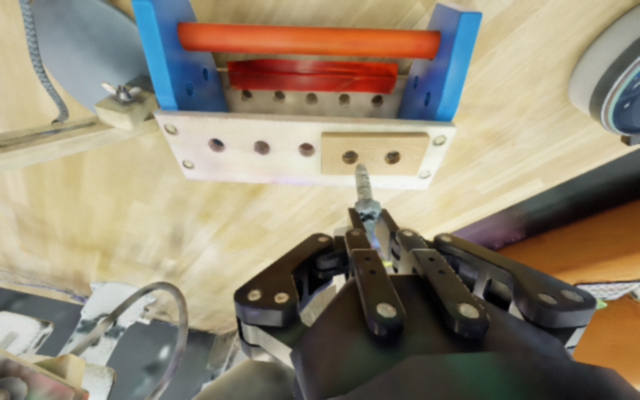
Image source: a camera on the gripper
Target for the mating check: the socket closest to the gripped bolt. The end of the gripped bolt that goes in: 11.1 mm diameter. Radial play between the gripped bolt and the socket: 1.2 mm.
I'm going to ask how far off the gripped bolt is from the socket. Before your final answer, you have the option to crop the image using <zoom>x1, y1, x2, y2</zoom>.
<zoom>330, 120, 430, 220</zoom>
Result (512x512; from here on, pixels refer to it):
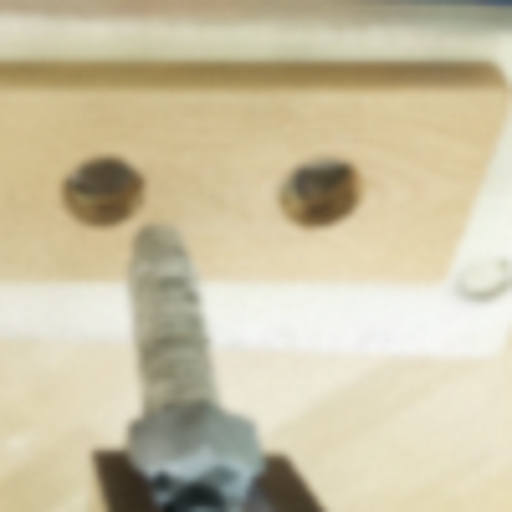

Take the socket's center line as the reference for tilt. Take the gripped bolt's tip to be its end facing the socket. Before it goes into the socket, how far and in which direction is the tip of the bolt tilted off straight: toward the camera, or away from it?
6.3° toward the camera

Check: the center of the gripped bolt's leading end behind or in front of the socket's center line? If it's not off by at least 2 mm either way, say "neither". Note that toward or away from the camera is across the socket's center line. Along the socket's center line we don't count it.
Behind

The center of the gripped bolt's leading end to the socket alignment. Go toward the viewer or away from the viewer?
Toward

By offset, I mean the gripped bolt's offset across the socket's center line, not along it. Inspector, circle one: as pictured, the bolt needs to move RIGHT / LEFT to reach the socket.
Left

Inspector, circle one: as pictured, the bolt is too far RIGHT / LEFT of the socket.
Right

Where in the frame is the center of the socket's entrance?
x=103, y=193

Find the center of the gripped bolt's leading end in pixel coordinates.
x=156, y=239

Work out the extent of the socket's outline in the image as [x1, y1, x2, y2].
[63, 159, 143, 226]

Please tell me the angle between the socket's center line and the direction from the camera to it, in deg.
36.0°

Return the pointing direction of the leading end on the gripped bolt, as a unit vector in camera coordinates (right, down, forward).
[0.01, -0.79, 0.61]

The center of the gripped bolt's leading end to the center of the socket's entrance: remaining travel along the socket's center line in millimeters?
8 mm

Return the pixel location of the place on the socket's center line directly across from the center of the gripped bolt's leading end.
x=106, y=223
